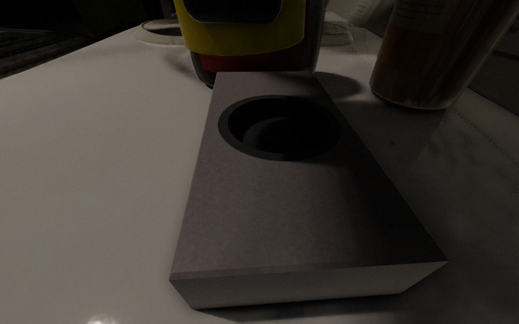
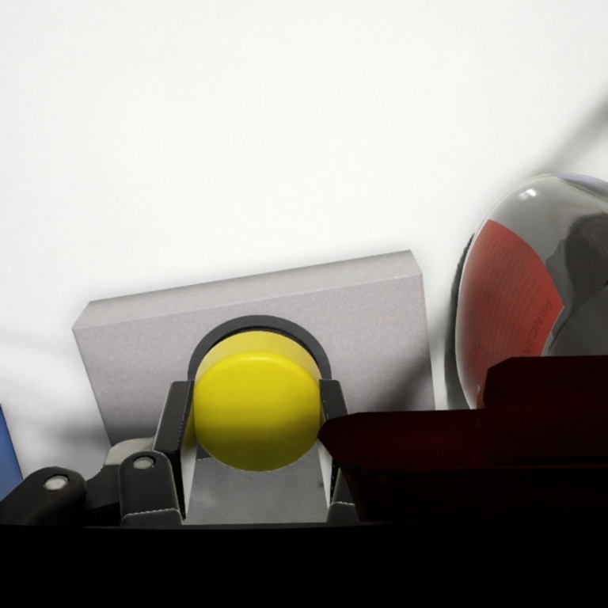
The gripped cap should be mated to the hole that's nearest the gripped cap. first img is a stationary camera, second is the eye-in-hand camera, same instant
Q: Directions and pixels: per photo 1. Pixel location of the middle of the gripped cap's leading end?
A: (244, 38)
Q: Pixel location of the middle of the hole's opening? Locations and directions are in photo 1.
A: (278, 120)
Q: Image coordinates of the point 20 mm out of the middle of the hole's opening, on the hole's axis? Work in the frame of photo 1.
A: (283, 73)
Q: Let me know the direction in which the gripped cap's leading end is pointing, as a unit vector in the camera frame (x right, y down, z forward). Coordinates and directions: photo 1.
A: [0.05, 0.74, 0.68]
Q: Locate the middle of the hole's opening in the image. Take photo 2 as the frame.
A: (259, 380)
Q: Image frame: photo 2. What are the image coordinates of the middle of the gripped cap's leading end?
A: (258, 390)
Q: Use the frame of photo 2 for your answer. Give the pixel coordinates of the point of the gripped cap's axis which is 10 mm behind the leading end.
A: (257, 405)
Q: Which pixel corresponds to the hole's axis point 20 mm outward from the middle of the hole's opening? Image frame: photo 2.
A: (257, 410)
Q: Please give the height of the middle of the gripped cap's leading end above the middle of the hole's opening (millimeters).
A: 30.4
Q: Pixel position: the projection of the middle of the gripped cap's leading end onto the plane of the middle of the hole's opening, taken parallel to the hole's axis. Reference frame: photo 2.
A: (262, 345)
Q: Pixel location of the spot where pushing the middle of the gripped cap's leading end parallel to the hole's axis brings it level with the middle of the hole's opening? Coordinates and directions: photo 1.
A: (246, 117)
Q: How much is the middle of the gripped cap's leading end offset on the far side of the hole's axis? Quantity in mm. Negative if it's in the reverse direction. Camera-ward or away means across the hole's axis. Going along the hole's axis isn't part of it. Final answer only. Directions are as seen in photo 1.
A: 2.2
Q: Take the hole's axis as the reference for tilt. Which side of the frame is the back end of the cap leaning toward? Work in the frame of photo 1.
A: Left
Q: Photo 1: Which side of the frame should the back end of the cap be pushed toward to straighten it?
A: Right
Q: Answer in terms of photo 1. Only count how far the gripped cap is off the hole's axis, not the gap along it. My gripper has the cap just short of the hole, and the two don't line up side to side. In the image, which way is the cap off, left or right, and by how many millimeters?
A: Left, 13.9 mm
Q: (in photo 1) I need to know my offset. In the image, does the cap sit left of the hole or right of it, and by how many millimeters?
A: Left of it, 13.9 mm
